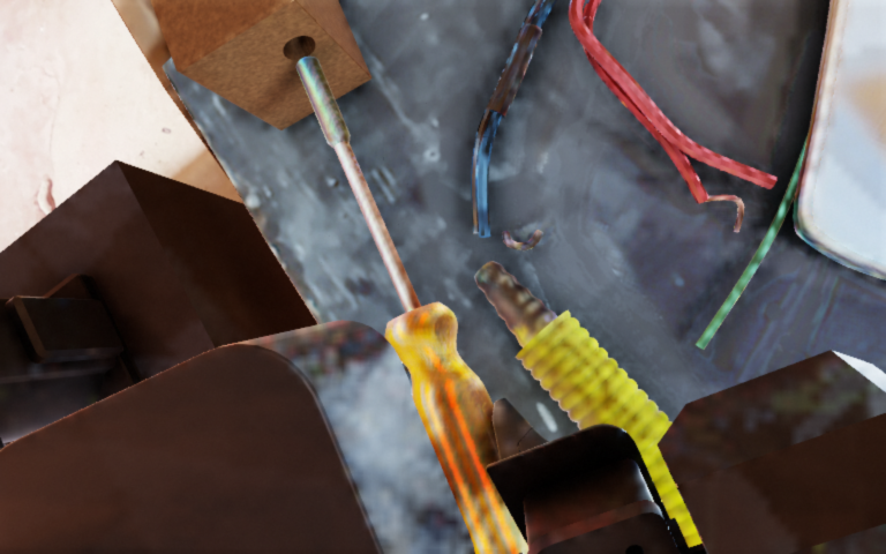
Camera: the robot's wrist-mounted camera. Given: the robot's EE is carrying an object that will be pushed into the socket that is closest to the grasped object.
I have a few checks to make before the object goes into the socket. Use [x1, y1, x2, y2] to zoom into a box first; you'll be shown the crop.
[230, 0, 380, 150]
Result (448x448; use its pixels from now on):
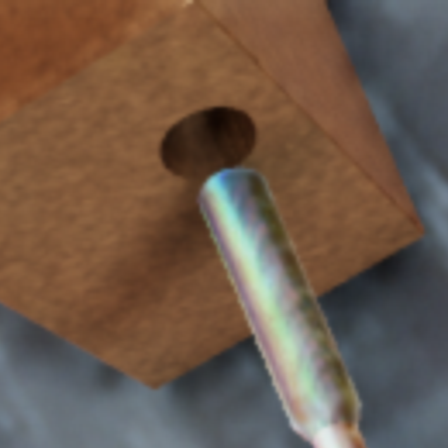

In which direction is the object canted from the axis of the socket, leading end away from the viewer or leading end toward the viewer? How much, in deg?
1 degree toward

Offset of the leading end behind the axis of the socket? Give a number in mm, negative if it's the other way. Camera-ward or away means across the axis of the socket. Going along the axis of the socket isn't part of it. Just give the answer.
+6.9

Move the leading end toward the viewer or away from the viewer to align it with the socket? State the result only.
Toward
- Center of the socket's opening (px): (208, 143)
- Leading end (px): (230, 188)
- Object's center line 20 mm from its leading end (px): (290, 330)
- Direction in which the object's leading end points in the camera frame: [-0.39, -0.91, 0.15]
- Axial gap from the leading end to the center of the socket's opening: 1.9 mm
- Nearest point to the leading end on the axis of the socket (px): (214, 157)
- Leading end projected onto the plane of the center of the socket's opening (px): (225, 174)
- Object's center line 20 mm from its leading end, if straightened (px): (289, 330)
